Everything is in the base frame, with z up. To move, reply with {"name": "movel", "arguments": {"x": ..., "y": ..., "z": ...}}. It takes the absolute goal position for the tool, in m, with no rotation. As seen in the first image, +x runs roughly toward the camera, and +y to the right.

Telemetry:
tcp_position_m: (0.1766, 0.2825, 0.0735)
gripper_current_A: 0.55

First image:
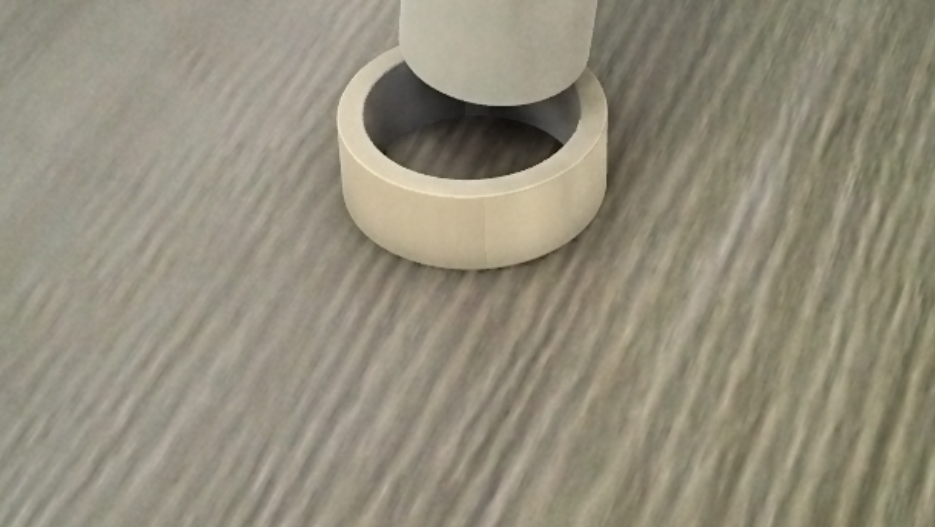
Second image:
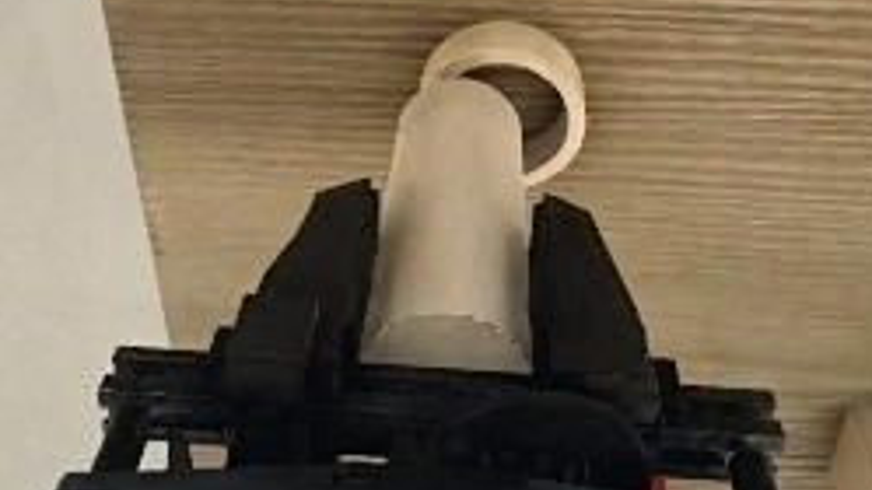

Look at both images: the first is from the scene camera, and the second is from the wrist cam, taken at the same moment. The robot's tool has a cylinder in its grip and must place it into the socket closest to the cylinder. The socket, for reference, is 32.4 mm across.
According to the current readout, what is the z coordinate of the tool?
0.0735 m

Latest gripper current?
0.55 A

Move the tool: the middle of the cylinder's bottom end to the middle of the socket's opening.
{"name": "movel", "arguments": {"x": 0.1851, "y": 0.2778, "z": 0.0681}}
